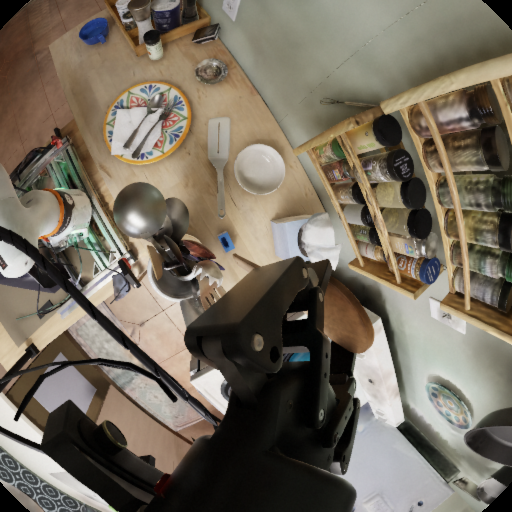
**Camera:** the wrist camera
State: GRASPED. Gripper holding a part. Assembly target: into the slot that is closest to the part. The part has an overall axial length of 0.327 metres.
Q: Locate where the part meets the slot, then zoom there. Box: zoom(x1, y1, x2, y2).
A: zoom(190, 210, 290, 310)
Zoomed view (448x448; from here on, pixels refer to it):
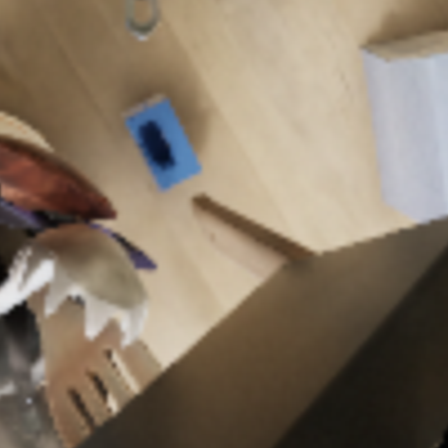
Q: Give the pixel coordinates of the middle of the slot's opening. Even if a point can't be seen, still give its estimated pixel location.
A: [157, 146]
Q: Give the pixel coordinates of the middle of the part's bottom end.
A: [207, 221]
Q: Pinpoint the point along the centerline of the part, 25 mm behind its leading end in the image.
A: [222, 230]
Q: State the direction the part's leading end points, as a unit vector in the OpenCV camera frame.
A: [-0.32, -0.12, 0.94]
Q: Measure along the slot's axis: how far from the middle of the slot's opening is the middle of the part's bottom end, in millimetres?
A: Unclear from nearly end-on: roughly 170 to 236 mm. A side view would help.
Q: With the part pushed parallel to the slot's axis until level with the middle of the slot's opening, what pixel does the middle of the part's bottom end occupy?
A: [156, 143]
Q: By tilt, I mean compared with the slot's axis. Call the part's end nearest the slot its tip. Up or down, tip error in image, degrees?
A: Down 4°
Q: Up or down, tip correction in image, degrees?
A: Up 4°
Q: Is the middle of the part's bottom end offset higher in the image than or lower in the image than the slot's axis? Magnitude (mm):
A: Hard to tell from this view: probably between 4 mm higher and 8 mm lower. I'd look again from closer, or from another side.
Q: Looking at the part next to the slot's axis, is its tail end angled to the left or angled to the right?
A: right
